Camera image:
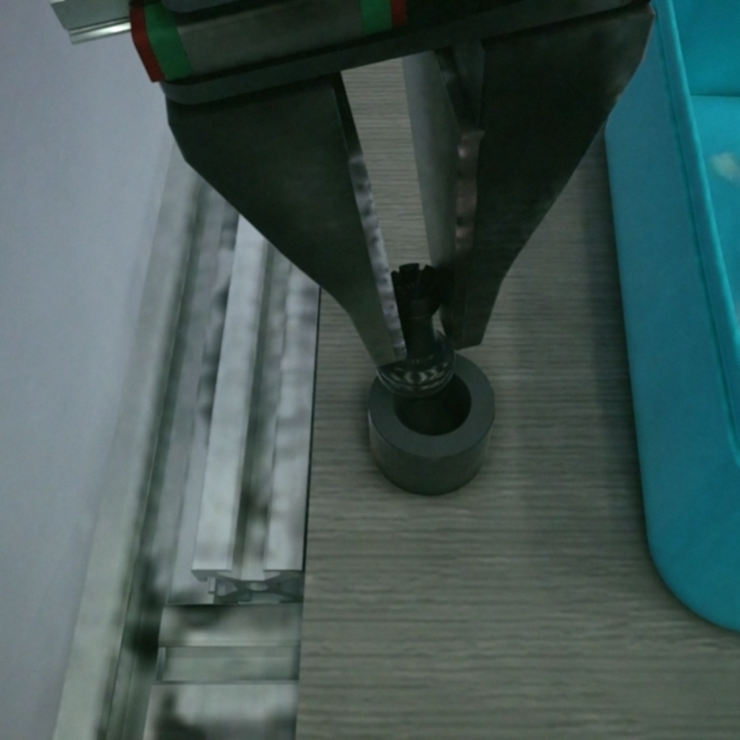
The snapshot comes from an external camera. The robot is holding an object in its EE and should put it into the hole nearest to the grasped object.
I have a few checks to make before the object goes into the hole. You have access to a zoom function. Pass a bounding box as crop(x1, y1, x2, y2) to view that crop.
crop(280, 210, 540, 470)
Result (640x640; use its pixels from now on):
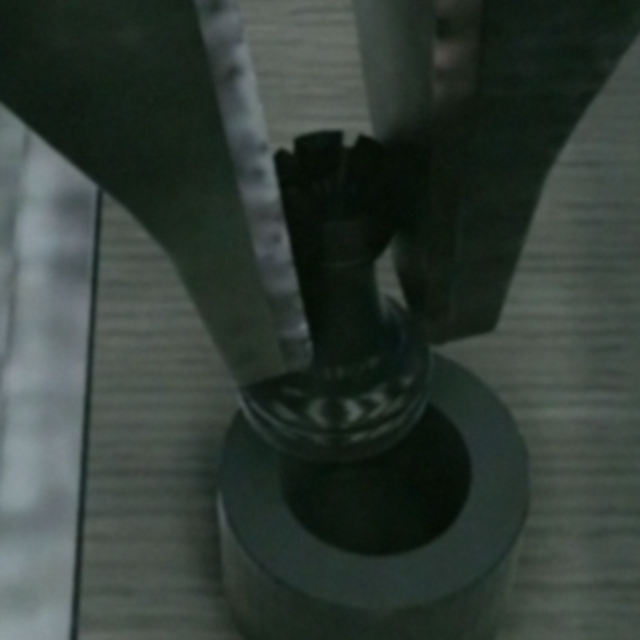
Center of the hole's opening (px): (374, 469)
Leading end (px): (332, 390)
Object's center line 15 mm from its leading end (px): (333, 278)
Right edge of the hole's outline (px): (472, 475)
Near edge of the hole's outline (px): (370, 555)
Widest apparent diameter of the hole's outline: 194 px
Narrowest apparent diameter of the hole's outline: 167 px
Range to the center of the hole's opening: 19.7 cm
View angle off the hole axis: 30°
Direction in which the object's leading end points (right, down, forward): [0.04, 0.64, 0.76]
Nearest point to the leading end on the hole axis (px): (381, 379)
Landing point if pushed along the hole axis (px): (329, 480)
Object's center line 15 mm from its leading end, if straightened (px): (336, 297)

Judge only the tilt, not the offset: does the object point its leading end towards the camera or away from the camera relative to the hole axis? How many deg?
8° towards

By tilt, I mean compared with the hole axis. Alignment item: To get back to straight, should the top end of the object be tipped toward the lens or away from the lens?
The top end should be tipped 8° toward the lens.

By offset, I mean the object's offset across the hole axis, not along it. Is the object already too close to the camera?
Yes

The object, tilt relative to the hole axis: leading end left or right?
Right
